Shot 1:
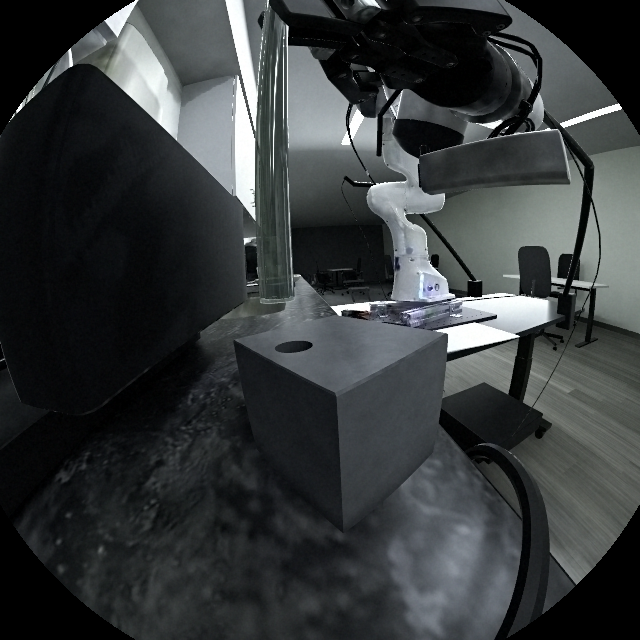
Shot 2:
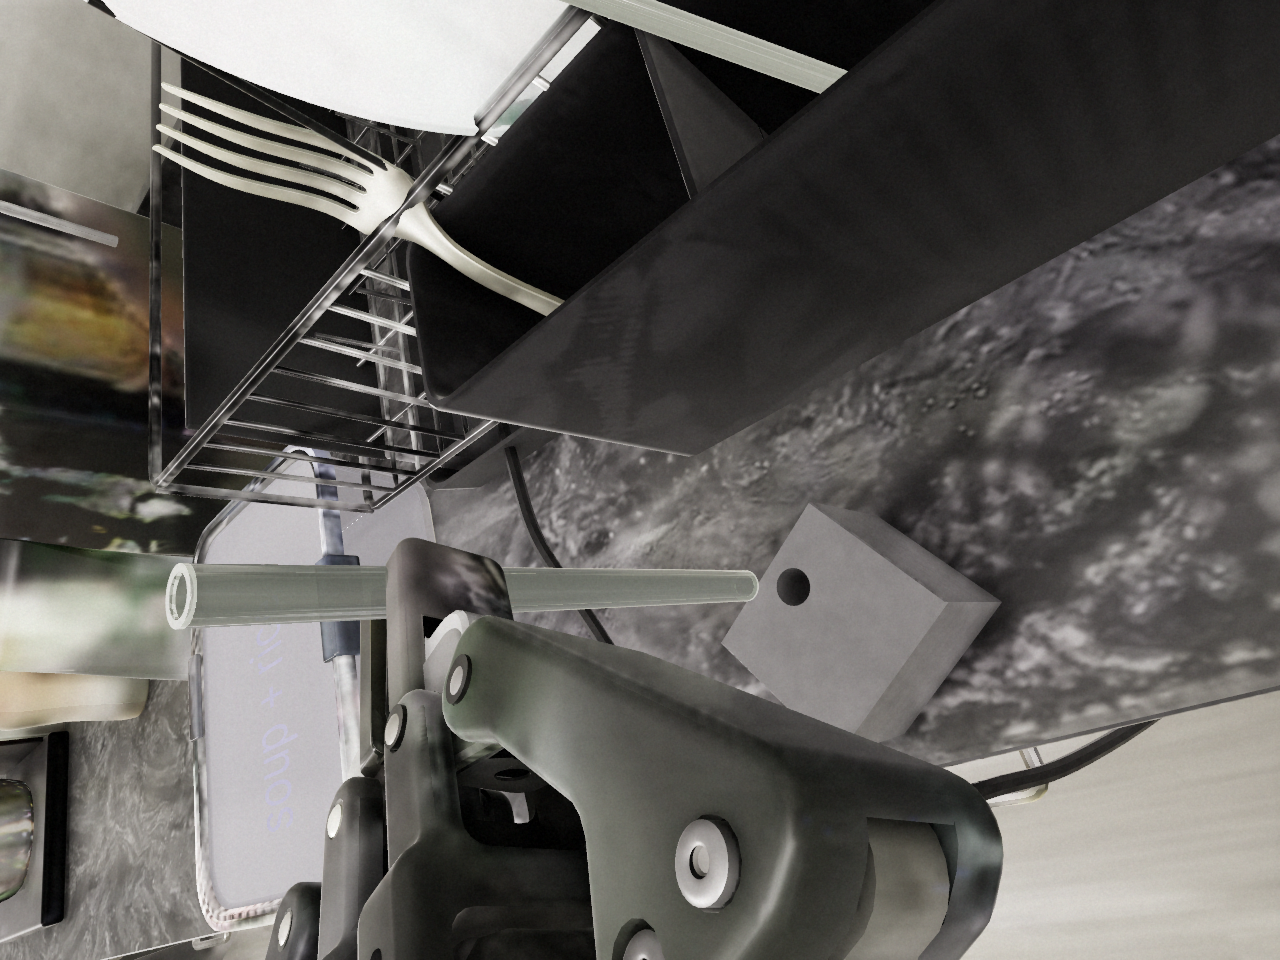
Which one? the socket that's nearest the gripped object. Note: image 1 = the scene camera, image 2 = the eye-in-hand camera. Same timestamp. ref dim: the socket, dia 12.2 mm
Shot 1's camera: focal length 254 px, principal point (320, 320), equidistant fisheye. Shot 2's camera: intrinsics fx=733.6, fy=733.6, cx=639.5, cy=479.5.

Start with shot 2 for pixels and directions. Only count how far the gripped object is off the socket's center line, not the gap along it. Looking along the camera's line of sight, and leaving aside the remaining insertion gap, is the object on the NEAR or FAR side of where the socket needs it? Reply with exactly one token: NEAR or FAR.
FAR
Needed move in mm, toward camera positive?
8.1 mm
